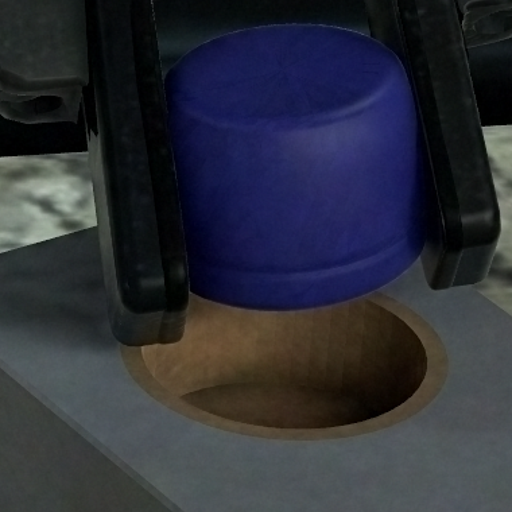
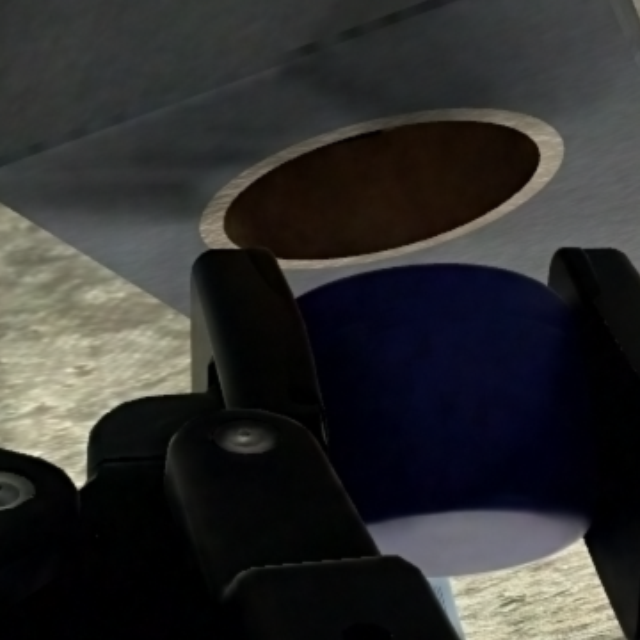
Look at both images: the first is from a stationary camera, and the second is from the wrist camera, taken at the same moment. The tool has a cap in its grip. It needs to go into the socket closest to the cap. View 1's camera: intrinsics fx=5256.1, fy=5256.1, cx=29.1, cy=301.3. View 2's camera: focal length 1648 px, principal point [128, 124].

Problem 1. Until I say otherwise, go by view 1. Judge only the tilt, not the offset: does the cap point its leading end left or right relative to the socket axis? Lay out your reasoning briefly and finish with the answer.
Leading end at [293, 253]
20 mm back along its center line: [280, 97]
If it were straight, that would be at [307, 97]
The difference has a component of 26.5 px left
At about 9.02 px/mm, that's 26.5 / 9.02 = 2.9 mm
Its tail end leans asin(2.9 / 20) = 8° that way, so its leading end points right
Answer: right
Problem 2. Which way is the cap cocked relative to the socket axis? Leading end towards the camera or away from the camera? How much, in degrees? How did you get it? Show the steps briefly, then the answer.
Leading end at [293, 253]
20 mm back along its center line: [280, 97]
If it were straight, that would be at [307, 97]
The difference has a component of 0.1 px away from the camera
At about 4.23 px/mm, that's 0.1 / 4.23 = 0.0 mm
Its tail end leans asin(0.0 / 20) = 0° that way
Answer: 0°
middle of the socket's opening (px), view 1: [284, 353]
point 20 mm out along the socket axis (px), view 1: [297, 200]
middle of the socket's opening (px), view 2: [380, 195]
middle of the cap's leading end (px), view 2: [411, 317]
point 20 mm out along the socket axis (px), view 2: [428, 382]
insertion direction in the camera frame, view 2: [-0.17, -0.88, 0.44]
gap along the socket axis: 13.2 mm
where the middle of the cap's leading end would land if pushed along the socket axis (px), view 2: [380, 196]
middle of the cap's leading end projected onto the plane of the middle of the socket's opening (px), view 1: [285, 354]
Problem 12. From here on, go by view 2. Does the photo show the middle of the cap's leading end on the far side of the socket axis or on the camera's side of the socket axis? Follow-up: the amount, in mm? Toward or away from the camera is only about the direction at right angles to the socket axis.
0.2 mm to the far side
